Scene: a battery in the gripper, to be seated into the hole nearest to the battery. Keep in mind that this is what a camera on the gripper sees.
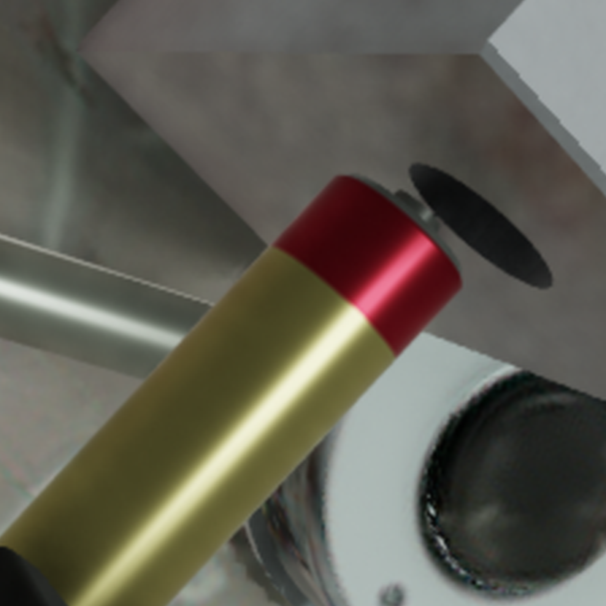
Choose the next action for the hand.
Move the battery 3.5 mm right and 4.6 mm away from the camera. Then push it straight in.
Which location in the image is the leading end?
[418, 209]
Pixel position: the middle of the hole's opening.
[479, 226]
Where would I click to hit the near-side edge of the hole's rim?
[497, 209]
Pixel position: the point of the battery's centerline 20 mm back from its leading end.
[193, 451]
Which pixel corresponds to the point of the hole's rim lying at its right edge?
[550, 287]
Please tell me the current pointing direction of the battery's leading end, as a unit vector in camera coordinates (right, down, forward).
[0.68, -0.73, -0.01]
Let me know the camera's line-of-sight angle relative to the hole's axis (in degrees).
75.9
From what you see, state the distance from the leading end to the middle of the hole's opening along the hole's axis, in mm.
2.8
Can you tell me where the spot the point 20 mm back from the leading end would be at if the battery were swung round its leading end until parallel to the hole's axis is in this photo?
[195, 452]
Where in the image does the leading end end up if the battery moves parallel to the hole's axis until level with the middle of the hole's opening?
[449, 175]
